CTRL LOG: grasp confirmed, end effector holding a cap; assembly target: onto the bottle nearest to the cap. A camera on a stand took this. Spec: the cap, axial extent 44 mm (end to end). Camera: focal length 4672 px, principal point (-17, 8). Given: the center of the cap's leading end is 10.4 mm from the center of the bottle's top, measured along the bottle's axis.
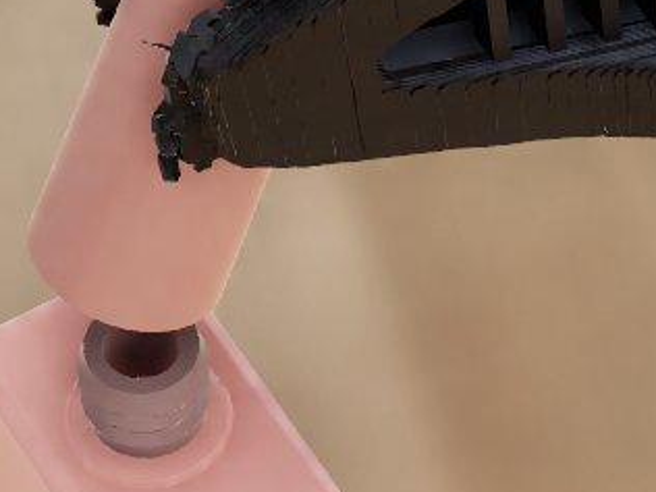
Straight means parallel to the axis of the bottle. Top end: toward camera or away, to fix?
toward

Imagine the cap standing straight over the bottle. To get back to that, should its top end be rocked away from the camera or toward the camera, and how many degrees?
Toward the camera, 9 degrees.

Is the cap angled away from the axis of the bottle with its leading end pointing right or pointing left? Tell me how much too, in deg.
Left, 20°

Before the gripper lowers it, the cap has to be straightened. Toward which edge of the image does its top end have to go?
Left

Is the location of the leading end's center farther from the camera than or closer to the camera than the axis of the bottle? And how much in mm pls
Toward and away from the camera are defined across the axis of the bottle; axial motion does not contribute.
Farther, 1.9 mm

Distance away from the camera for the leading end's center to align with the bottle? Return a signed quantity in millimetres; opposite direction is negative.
-1.9

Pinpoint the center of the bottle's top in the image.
(141, 345)

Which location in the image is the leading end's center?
(126, 256)

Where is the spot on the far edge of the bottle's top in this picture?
(136, 296)

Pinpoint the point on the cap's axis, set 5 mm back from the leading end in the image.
(142, 214)

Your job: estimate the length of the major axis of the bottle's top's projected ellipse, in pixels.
120 px

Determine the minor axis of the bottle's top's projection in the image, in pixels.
99 px

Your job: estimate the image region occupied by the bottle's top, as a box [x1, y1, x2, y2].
[81, 296, 201, 395]

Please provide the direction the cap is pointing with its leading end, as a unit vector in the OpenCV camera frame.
[-0.26, 0.73, 0.64]

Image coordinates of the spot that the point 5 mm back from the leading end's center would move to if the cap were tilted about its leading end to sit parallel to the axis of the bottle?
(122, 221)

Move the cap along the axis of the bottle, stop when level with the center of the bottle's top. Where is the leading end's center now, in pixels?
(132, 327)

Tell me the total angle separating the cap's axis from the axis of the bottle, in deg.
22°
